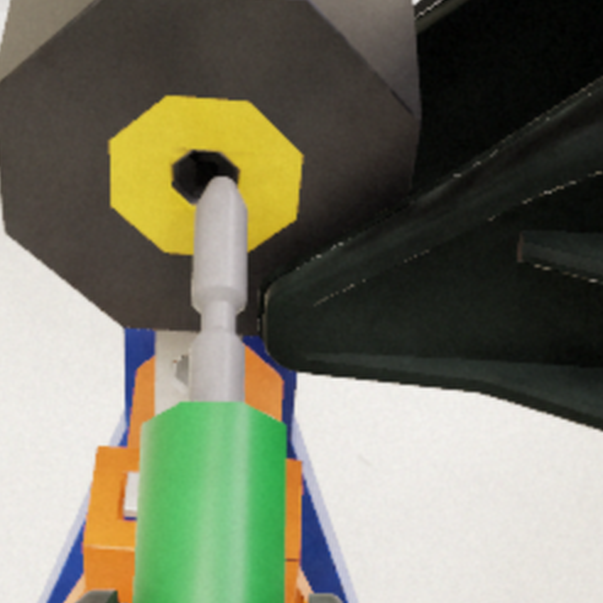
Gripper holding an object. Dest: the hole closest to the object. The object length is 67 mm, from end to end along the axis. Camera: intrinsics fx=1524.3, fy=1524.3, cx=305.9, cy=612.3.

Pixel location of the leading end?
[222, 183]
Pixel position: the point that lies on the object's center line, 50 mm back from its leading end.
[211, 580]
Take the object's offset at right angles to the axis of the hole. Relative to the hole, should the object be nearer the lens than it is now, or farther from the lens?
Farther
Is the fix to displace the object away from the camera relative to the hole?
Yes
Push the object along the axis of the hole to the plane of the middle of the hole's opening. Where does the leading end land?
[223, 165]
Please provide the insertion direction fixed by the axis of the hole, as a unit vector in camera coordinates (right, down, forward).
[0.00, -0.80, 0.60]
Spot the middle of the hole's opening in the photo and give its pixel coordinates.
[205, 180]
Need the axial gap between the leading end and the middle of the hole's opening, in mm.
3 mm
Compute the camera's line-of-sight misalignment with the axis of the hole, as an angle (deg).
37°
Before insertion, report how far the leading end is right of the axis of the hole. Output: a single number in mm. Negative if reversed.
2
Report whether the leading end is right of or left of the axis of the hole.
right
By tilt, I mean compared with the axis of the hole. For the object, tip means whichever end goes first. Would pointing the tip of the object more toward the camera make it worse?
Yes
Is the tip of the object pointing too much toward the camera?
Yes
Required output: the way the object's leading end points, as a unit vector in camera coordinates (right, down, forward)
[0.00, -0.92, 0.40]
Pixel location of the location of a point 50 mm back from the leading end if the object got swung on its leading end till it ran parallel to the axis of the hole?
[206, 516]
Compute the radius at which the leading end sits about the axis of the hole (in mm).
3 mm
